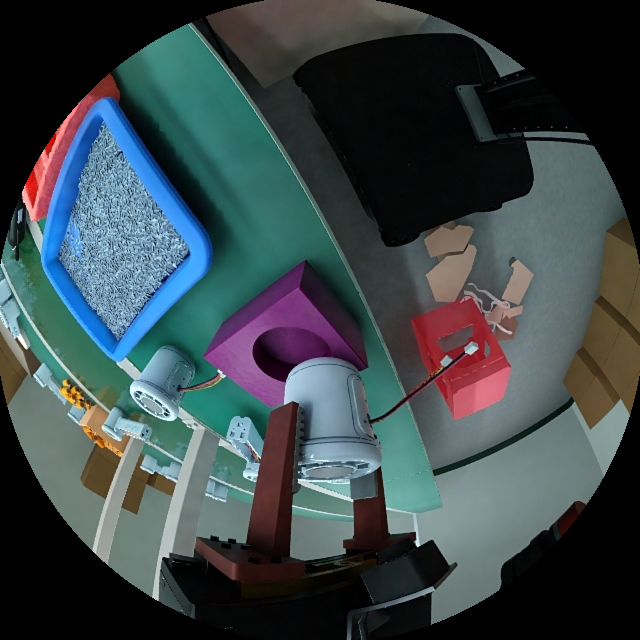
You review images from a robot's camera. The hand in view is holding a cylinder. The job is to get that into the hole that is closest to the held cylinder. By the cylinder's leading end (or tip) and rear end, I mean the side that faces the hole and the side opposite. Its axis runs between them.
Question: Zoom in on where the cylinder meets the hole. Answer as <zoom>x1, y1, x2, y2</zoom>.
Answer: <zoom>220, 300, 440, 520</zoom>
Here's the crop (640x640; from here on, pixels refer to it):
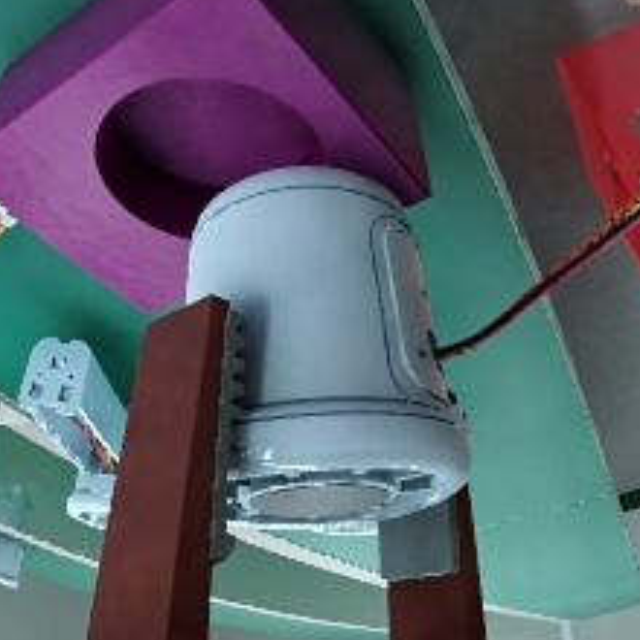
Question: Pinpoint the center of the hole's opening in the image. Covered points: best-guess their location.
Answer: (208, 170)
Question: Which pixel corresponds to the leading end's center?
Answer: (301, 232)
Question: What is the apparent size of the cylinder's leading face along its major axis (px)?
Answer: 206
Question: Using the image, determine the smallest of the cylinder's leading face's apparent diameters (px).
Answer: 124
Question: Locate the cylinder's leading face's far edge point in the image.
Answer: (291, 286)
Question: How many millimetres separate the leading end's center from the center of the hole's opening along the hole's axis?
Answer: 4.1 mm
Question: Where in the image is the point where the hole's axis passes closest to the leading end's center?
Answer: (206, 183)
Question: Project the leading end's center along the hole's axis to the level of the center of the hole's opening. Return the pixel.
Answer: (301, 218)
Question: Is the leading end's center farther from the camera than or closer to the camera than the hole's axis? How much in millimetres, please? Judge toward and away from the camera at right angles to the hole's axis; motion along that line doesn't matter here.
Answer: 13.7 mm farther
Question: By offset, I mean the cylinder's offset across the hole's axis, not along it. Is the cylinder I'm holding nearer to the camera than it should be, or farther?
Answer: It's farther than it should be.
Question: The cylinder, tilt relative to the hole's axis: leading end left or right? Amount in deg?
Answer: 4° left
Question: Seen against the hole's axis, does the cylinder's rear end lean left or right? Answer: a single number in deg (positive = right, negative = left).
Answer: 4
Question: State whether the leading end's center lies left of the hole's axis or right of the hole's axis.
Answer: Right
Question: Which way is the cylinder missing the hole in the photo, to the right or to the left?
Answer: It's missing it to the right.
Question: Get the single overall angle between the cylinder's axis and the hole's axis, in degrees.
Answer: 5
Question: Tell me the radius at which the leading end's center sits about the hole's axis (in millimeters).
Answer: 26.1
